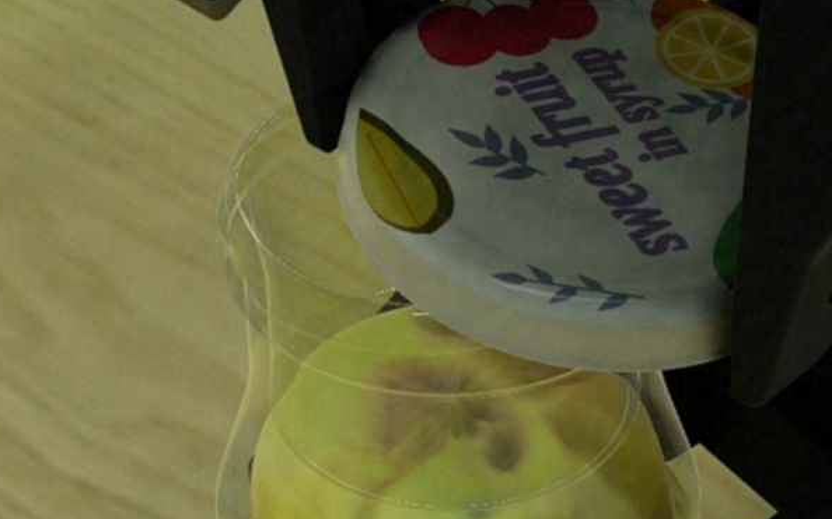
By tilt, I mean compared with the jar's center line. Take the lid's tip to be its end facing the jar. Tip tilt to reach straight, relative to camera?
7° toward the camera.

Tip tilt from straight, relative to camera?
7° away from the camera.

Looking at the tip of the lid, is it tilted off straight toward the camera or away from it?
Away

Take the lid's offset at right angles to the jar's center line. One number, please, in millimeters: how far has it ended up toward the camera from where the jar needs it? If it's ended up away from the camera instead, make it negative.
+14.2 mm

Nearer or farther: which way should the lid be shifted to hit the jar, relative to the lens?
Farther

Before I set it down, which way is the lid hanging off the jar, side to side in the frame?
Right

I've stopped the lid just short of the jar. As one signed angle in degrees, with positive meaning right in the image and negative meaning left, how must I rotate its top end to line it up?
-7°

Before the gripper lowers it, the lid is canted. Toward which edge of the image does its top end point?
Right

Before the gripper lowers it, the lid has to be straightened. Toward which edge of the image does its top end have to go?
Left
